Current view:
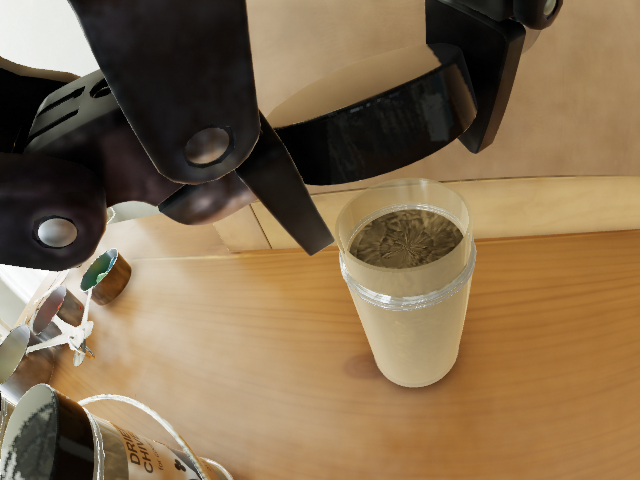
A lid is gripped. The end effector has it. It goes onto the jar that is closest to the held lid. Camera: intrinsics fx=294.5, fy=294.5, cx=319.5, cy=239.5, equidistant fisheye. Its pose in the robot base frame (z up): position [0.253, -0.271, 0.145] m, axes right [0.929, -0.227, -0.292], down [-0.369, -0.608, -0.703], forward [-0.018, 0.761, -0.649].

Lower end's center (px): (377, 125)
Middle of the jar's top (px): (402, 217)
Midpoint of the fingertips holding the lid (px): (384, 168)
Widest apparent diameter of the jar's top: 139 px
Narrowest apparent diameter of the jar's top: 93 px
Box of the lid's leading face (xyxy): [288, 87, 477, 186]
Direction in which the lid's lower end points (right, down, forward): [0.44, 0.69, 0.57]
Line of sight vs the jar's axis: 50°
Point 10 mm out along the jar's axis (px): (398, 188)
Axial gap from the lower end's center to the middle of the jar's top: 29.3 mm
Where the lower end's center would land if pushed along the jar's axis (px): (396, 222)
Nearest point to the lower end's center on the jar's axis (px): (385, 120)
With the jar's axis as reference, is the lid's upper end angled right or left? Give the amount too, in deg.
Left, 9°
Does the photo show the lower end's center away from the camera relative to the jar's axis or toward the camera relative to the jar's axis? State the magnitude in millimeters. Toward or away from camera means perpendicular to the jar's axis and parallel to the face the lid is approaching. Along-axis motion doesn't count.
Toward, 2.1 mm
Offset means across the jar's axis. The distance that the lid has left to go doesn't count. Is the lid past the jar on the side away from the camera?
No
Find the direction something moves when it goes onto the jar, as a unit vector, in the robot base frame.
[0.00, 0.00, -1.00]
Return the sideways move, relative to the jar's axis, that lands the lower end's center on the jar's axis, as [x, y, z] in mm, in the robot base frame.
[2.6, 1.2, 0.0]
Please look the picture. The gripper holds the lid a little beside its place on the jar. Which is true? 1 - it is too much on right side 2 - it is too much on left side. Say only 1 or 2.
2
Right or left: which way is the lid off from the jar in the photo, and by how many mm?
Left, 2.1 mm
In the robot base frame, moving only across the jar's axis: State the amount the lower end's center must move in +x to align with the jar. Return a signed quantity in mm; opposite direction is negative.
2.6
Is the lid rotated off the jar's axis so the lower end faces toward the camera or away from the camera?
Toward
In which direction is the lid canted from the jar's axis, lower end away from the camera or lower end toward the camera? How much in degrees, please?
Toward, 2°
